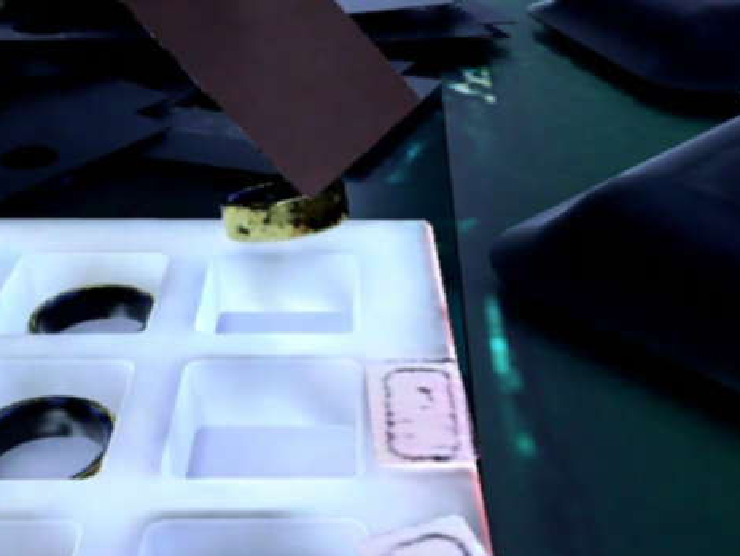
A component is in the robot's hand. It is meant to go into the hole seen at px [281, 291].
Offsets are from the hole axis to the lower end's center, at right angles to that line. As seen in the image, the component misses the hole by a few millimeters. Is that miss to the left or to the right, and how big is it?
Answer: To the right, 1.5 mm

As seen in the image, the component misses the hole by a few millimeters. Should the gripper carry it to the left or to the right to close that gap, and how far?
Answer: To the left, 1.5 mm

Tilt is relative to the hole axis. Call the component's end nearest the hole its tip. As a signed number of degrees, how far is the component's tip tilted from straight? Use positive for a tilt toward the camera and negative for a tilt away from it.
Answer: +15°

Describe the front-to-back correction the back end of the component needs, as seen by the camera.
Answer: Leaning toward the camera

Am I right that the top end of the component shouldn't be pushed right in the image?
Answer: No

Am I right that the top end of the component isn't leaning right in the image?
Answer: Yes

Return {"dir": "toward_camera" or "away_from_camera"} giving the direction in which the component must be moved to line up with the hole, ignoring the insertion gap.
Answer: {"dir": "toward_camera"}

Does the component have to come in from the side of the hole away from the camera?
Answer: Yes
